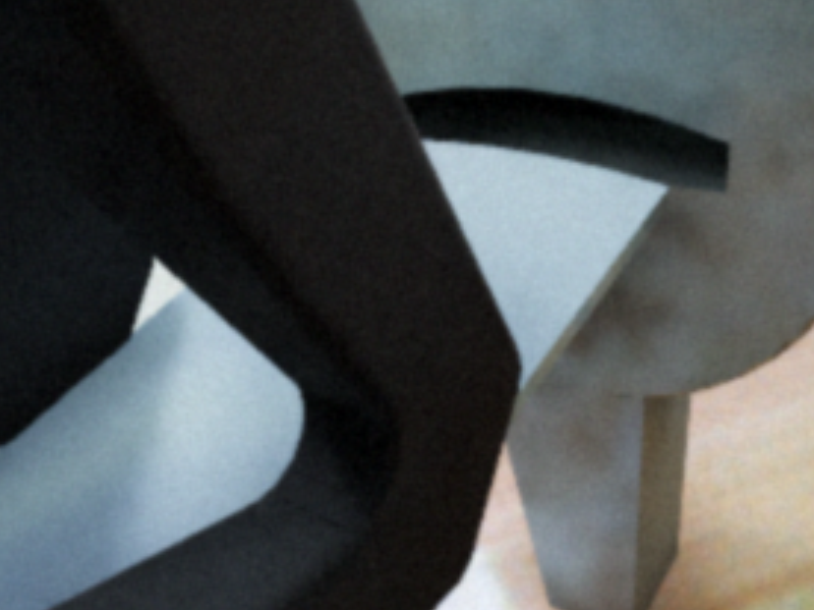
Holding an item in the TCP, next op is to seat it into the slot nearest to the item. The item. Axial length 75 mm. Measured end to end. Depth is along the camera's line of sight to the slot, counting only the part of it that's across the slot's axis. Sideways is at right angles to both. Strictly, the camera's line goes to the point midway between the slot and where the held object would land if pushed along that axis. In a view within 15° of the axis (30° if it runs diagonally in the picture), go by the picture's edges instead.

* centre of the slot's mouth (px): x=525, y=128
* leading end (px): x=498, y=162
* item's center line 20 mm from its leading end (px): x=369, y=297
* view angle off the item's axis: 48°
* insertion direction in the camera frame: [0.53, -0.47, 0.70]
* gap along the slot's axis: 1.5 mm
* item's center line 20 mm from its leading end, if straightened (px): x=364, y=268
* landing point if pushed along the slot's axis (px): x=506, y=156
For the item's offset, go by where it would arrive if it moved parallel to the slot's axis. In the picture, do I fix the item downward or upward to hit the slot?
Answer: Fix it upward in the picture.
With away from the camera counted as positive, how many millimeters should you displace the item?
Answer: -3.9 mm
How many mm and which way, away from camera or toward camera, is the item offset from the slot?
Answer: 3.9 mm away from the camera.
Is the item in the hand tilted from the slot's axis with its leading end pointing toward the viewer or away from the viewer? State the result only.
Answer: toward
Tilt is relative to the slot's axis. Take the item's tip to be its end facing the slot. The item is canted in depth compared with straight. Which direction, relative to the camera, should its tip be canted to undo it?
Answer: Away from the camera
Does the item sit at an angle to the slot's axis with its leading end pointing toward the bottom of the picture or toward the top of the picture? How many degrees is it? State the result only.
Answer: 6° up
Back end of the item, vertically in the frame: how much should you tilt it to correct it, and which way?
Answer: 6°, up
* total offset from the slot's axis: 4.0 mm
